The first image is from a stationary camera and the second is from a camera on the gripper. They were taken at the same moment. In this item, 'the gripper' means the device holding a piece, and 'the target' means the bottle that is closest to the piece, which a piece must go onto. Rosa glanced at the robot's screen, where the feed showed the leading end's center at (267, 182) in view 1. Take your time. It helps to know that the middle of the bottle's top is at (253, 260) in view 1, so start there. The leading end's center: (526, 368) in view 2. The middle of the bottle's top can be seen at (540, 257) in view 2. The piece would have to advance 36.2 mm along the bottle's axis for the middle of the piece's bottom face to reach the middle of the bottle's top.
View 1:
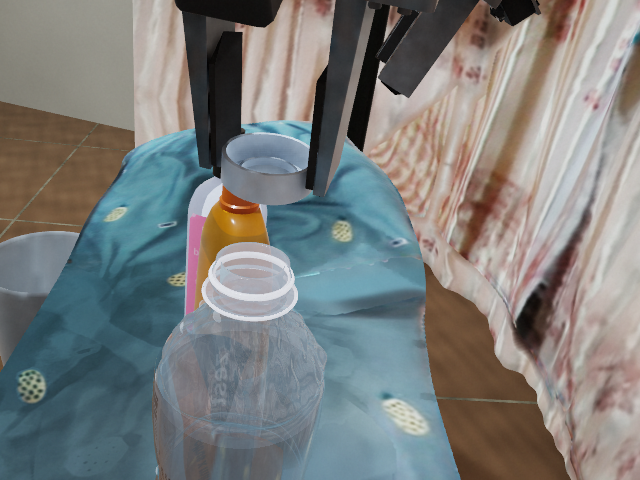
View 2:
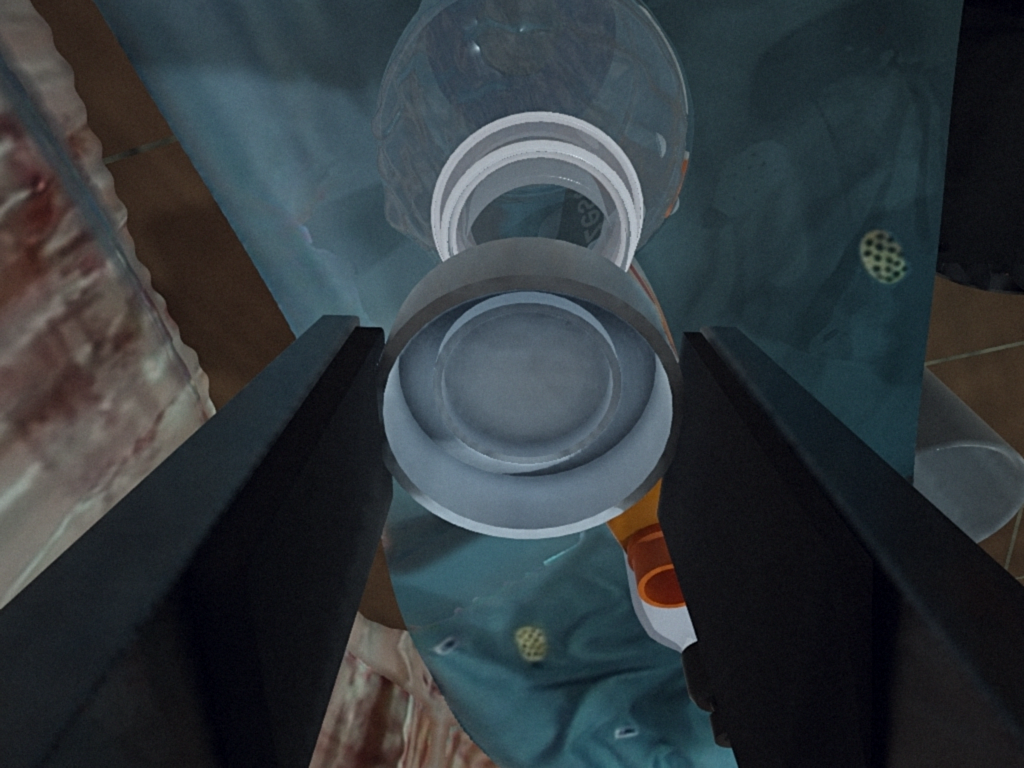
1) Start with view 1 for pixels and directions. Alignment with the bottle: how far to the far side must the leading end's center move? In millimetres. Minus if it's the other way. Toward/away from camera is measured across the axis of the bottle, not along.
3.3

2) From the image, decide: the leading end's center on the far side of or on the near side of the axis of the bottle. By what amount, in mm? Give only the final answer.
near side, 3.3 mm

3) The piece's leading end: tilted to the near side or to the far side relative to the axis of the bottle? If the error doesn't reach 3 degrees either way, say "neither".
far side
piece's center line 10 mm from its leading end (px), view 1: (269, 158)
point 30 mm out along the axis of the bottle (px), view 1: (259, 193)
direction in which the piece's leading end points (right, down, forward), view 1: [-0.13, 0.82, 0.56]
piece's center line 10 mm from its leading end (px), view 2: (527, 412)
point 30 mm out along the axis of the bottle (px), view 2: (548, 357)
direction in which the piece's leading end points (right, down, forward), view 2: [0.01, -0.51, 0.86]
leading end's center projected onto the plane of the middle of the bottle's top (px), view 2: (521, 243)
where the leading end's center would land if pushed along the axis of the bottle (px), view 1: (258, 265)

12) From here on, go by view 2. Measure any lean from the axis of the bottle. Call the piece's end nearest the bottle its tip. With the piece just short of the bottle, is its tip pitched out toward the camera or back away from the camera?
Back away from the camera

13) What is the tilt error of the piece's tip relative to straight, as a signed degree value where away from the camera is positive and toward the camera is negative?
+6°
